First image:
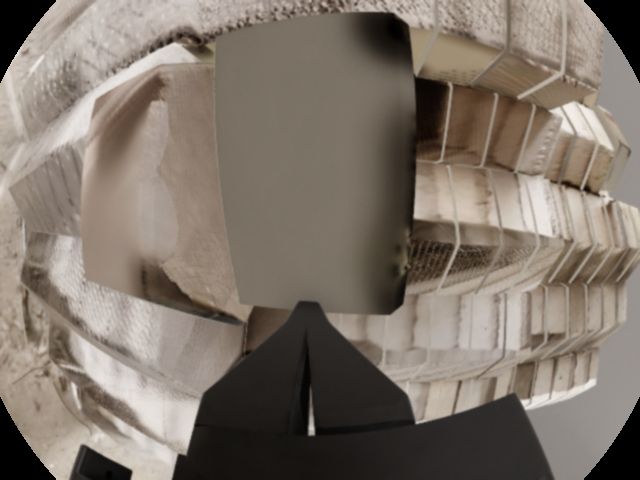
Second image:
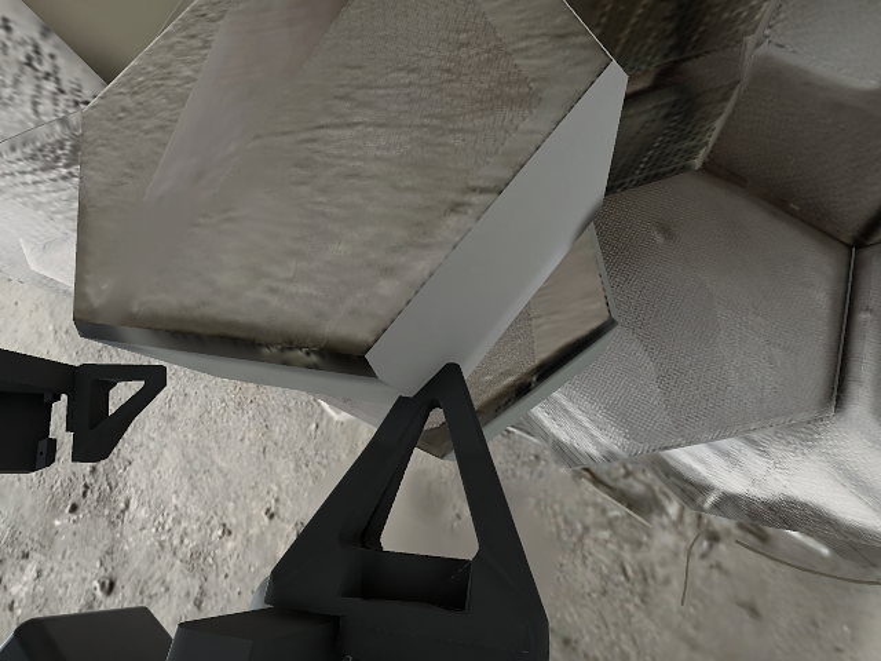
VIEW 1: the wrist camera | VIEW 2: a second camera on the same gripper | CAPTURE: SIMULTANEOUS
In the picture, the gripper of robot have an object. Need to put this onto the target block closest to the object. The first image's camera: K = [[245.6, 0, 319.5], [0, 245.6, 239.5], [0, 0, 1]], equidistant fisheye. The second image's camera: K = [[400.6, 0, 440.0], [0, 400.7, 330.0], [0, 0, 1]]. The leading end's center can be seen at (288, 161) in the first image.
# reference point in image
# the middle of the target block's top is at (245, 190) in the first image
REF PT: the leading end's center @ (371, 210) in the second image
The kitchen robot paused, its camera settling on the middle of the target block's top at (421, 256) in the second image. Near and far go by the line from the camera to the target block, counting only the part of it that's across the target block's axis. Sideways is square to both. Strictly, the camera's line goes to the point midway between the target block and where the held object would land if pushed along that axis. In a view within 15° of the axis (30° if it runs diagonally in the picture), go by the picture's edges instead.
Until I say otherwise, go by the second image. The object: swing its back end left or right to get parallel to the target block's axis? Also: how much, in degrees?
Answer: 1° right

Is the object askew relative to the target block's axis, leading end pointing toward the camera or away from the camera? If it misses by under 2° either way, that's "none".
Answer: none

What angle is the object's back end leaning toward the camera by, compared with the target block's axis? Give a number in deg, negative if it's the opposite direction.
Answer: -1

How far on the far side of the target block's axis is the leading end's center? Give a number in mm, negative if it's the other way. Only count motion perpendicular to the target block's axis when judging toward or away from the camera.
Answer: 18.9
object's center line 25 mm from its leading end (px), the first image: (321, 160)
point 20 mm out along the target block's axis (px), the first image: (269, 190)
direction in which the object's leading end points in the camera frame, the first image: [-0.99, -0.02, 0.16]
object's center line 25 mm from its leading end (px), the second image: (349, 179)
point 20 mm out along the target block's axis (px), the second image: (412, 238)
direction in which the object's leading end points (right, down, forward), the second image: [0.24, 0.33, 0.91]
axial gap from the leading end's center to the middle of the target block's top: 33.2 mm
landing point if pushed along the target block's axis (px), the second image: (391, 243)
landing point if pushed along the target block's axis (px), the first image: (248, 163)

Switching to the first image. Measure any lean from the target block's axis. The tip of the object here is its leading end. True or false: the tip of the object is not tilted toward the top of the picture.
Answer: True

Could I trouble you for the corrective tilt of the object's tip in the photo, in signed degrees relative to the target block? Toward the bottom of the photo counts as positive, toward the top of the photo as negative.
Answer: -2°
